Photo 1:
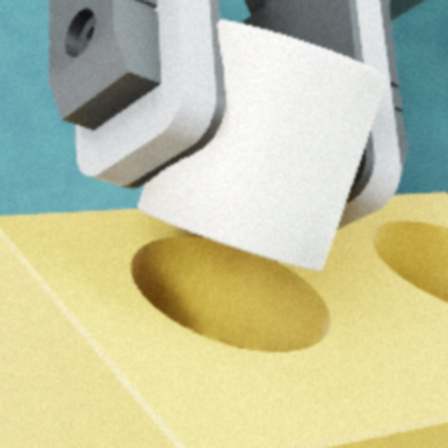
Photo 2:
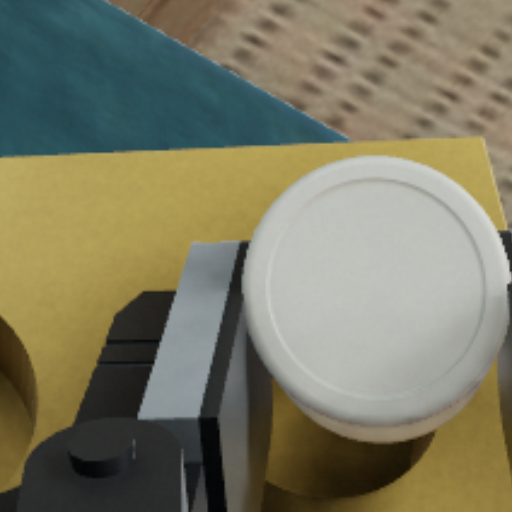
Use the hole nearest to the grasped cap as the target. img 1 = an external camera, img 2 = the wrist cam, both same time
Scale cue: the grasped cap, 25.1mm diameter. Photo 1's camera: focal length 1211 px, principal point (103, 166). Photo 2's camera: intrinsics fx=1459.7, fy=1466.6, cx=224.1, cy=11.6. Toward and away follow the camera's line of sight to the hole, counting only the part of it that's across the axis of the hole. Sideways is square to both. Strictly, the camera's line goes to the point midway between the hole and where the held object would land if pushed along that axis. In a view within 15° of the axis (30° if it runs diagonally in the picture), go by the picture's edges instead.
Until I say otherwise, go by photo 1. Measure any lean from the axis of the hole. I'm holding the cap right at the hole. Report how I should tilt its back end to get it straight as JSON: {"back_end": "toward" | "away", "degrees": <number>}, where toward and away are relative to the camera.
{"back_end": "toward", "degrees": 22}

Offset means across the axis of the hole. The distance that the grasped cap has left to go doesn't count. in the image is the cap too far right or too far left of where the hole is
too far left

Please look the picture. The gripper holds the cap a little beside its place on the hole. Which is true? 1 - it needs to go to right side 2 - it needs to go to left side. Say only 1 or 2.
1

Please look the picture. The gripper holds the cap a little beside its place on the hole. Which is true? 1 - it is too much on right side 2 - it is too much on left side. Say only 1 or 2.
2

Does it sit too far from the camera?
No.

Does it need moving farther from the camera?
Yes.
